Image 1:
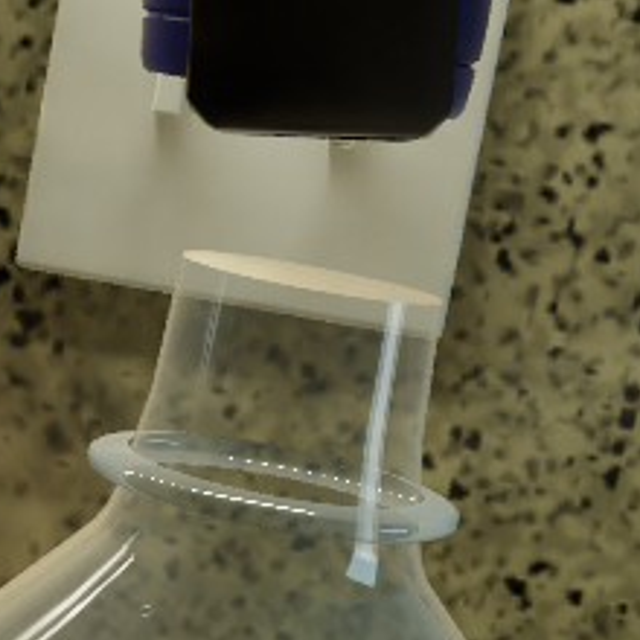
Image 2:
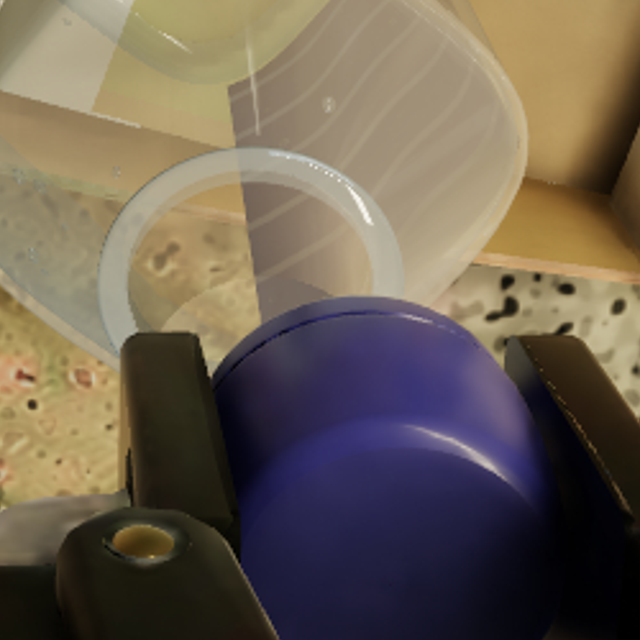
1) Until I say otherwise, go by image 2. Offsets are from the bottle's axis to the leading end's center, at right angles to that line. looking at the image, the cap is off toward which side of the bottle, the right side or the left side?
the right side

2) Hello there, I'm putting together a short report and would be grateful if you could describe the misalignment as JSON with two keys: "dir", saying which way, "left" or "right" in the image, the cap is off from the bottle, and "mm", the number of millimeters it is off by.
{"dir": "right", "mm": 7.5}

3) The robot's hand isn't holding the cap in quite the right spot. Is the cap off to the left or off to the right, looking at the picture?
It's off to the right.

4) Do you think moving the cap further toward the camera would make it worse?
Yes

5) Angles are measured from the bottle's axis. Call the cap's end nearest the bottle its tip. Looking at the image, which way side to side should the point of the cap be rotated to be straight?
Right

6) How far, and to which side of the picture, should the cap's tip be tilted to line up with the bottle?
1.7° to the right
